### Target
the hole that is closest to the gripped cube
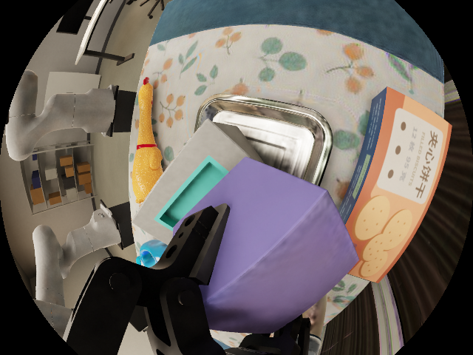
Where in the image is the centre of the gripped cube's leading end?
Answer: [241, 221]
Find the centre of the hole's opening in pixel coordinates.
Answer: [213, 214]
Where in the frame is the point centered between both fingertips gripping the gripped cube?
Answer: [256, 240]
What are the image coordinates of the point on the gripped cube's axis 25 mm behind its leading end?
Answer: [255, 240]
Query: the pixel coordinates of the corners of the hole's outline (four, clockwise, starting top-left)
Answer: [206, 159], [265, 206], [219, 253], [159, 219]
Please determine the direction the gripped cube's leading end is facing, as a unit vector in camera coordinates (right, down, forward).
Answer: [-0.30, -0.25, 0.92]
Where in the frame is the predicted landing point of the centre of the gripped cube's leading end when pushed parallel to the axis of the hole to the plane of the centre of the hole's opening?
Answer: [232, 202]
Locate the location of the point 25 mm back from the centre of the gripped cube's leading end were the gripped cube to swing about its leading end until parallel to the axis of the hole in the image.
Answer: [252, 242]
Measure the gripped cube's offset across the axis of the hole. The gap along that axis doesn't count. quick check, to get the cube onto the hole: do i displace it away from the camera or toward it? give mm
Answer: away from the camera, 4.5 mm
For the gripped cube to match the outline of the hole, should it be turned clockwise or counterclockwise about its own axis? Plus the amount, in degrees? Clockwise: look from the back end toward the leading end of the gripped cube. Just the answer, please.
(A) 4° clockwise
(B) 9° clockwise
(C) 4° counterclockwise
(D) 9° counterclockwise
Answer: C
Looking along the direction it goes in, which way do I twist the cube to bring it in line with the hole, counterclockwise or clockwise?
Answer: Twist it 4° counterclockwise.
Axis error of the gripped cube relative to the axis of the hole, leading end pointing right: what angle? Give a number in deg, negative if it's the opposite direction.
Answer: -4
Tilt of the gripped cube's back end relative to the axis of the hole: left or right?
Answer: Right
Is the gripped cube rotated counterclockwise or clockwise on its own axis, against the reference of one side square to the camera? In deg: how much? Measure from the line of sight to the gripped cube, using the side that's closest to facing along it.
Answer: Counterclockwise, 15°
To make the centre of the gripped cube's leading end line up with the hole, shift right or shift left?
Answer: Left
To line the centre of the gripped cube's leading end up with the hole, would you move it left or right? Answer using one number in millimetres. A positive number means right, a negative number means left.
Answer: -19.9
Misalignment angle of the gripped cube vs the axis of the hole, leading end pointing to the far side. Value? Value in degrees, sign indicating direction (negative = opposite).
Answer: 1
